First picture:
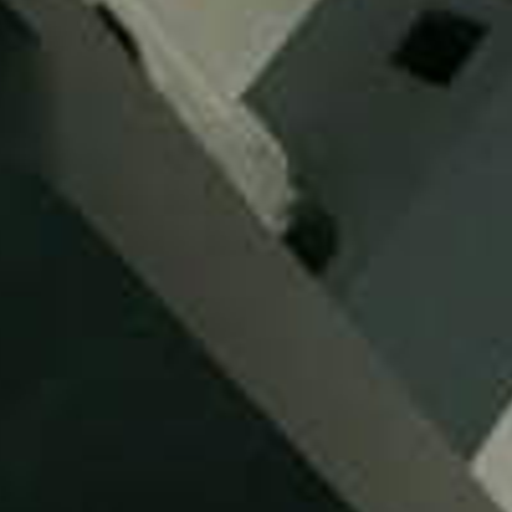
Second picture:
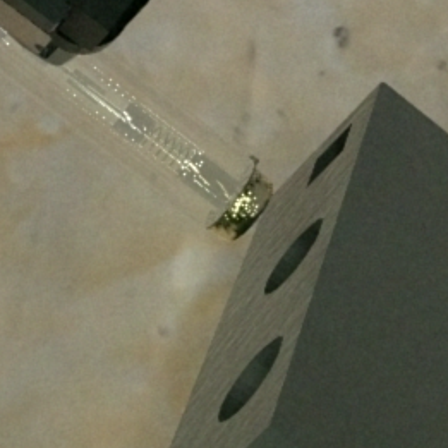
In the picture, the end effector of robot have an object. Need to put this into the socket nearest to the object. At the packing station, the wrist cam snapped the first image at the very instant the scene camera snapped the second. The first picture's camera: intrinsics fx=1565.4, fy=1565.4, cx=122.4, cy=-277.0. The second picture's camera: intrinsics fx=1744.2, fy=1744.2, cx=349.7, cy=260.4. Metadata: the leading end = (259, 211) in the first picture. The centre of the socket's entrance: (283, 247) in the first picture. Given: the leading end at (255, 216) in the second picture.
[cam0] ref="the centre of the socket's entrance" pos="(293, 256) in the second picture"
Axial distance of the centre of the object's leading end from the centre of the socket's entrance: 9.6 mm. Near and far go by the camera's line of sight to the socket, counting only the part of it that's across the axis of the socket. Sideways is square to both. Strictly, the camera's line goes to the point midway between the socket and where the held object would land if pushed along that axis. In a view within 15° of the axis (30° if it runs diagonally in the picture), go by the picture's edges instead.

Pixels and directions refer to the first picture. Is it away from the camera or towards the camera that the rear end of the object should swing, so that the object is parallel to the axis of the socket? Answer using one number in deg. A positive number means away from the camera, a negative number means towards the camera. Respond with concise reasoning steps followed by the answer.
If it were straight, the object would be seen about 44° from end-on
It's seen about 43° from end-on
Its rear end leans 44 - 43 = 1° towards the camera, so its leading end points away from the camera
Answer: 1
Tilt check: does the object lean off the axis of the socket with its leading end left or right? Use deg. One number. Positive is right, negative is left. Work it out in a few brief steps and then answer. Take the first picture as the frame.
Leading end at (259, 211)
10 mm back along its center line: (222, 168)
If it were straight, that would be at (222, 167)
The difference has a component of 0.7 px left
At about 8.08 px/mm, that's 0.7 / 8.08 = 0.1 mm
Its rear end leans asin(0.1 / 10) = 1° that way, so its leading end points right
Answer: 1
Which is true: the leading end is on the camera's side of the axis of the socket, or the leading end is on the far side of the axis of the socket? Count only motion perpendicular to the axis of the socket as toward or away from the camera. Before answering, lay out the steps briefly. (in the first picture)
The first picture: leading end at (259, 211), socket at (283, 247)
The second picture: leading end at (255, 216), socket at (293, 256)
Let g be the gap along the axis, d the offset away from the first picture's camera, and s the offset to the right in the first picture
s ≈ 0.5 mm
In the first picture it looks 5.3 mm out along the axis: 0.67 g + 0.74 d = 5.3
In the second picture it looks 9.2 mm out along the axis: 0.98 g + 0.15 d + 0.14 s = 9.2
Solving: g = 9.5 mm, d = -1.5 mm
Answer: camera's side
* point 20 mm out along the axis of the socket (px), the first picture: (212, 161)
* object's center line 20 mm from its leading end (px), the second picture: (162, 144)
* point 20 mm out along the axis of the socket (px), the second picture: (201, 185)
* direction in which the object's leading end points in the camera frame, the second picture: [0.77, 0.59, 0.25]
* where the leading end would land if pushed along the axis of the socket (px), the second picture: (299, 249)
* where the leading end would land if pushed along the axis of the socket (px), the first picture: (292, 252)
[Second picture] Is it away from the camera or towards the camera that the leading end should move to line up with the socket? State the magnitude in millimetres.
0.8 mm away
